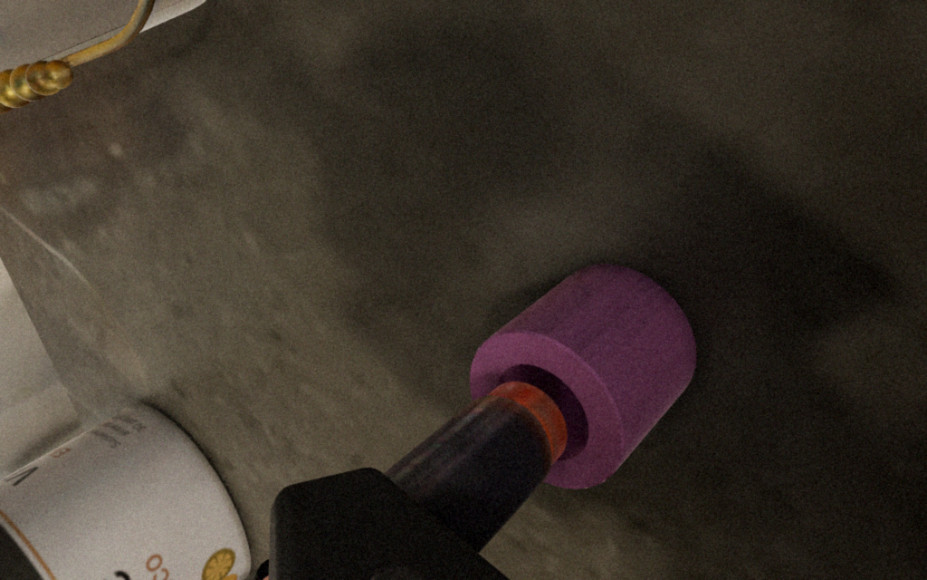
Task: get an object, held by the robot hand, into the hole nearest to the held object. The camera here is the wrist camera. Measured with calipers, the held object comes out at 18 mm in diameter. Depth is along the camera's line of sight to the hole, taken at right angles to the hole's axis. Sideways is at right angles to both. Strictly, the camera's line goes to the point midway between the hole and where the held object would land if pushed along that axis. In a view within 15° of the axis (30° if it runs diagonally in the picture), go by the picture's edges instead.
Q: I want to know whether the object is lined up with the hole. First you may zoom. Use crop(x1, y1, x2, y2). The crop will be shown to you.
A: crop(380, 310, 650, 580)
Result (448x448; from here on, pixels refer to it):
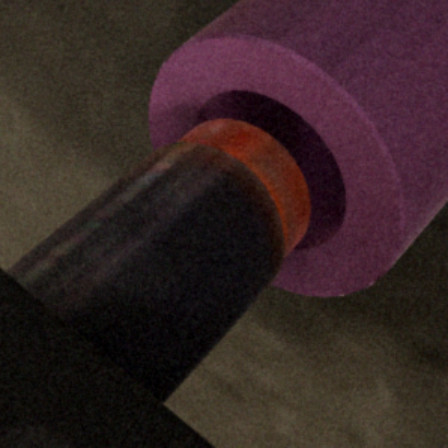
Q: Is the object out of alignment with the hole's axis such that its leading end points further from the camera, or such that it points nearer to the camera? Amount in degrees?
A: Further, 9 degrees
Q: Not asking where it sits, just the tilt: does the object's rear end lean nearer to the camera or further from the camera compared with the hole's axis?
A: Nearer
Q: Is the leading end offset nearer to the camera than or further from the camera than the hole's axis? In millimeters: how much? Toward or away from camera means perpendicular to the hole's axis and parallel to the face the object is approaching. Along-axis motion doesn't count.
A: Further, 0.4 mm
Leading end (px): (243, 187)
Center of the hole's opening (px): (266, 170)
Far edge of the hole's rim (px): (224, 210)
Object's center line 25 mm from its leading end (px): (114, 308)
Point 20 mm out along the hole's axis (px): (155, 275)
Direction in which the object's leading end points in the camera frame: [0.54, -0.32, 0.78]
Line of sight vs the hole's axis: 49 degrees
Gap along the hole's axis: 3.7 mm
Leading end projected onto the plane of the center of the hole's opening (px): (261, 169)
